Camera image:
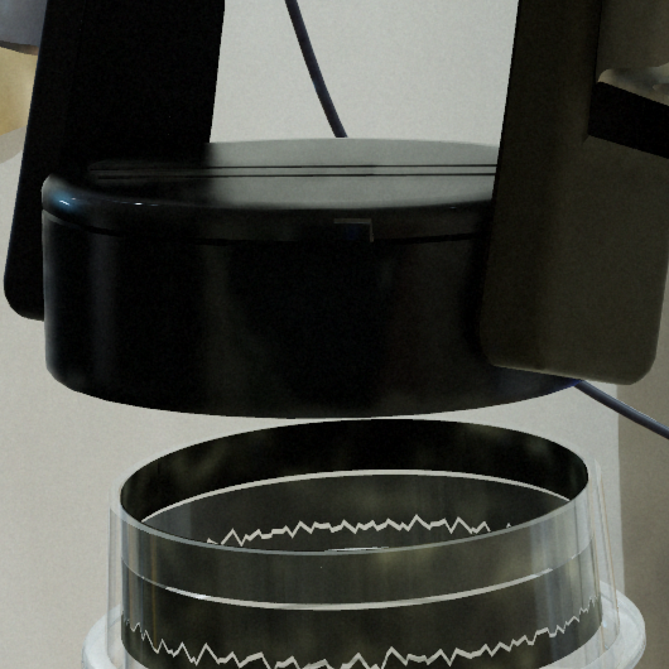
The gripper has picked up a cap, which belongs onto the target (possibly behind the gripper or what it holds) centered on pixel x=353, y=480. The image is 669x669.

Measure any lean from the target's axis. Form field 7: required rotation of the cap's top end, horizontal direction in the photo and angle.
Left, 3°
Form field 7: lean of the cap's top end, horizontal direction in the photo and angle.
Right, 3°
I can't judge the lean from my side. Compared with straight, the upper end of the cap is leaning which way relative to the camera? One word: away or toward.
away
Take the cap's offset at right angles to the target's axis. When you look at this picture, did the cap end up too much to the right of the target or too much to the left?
left
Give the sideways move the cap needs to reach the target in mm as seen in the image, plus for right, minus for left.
+2.5 mm
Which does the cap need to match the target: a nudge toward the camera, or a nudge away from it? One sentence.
It needs a nudge toward the camera.
